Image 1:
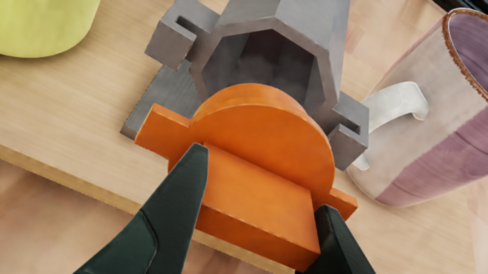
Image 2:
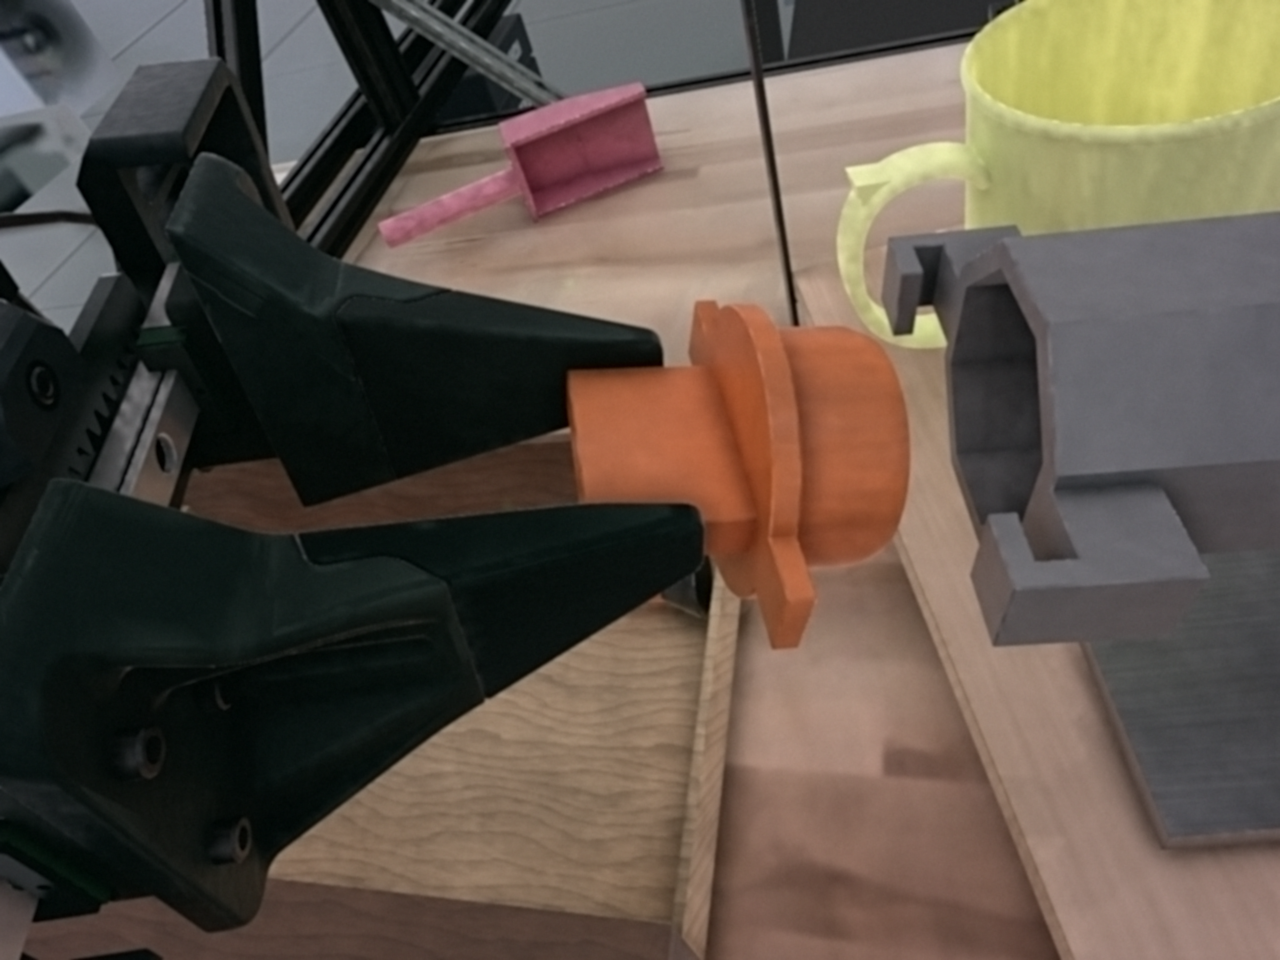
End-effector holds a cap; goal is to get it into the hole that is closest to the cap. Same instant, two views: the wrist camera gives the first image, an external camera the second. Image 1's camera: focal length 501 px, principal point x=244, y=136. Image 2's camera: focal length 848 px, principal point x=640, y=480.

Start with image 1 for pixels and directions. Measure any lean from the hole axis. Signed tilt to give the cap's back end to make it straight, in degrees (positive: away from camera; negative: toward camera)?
+8°

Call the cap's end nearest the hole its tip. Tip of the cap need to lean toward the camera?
Yes

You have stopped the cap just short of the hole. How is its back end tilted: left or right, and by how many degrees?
Right, 10°

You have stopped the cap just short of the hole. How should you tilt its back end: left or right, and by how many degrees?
Left, 10°

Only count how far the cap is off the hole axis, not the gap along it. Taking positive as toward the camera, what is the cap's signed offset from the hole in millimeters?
-4.6 mm

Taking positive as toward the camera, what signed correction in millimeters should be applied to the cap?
+4.6 mm

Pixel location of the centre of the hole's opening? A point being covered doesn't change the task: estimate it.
x=262, y=86

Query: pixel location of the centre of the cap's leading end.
x=250, y=133

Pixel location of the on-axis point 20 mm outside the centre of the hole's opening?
x=250, y=120

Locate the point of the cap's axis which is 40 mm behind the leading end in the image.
x=252, y=221

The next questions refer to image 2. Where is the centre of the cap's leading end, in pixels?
x=860, y=445

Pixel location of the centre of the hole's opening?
x=990, y=406

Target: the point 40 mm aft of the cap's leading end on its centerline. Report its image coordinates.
x=615, y=458

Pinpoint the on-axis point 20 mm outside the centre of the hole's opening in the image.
x=861, y=416

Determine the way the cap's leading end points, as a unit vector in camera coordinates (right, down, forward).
[0.99, -0.06, 0.14]

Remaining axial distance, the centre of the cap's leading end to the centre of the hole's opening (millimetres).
20.3 mm

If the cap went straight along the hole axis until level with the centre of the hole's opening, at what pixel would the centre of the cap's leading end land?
x=989, y=435

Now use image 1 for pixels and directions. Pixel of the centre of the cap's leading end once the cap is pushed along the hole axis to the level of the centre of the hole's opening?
x=262, y=98

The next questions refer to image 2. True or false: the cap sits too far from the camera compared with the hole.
True
